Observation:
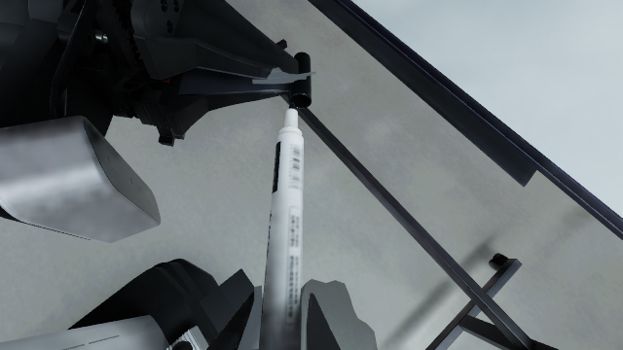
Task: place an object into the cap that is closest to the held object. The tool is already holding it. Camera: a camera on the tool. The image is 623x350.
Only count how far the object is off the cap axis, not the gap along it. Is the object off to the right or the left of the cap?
It's off to the left.
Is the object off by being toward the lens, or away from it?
Toward the lens, 2.0 mm.
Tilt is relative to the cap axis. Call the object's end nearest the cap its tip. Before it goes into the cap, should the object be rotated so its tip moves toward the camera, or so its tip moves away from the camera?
It should be rotated so its tip moves toward the camera.
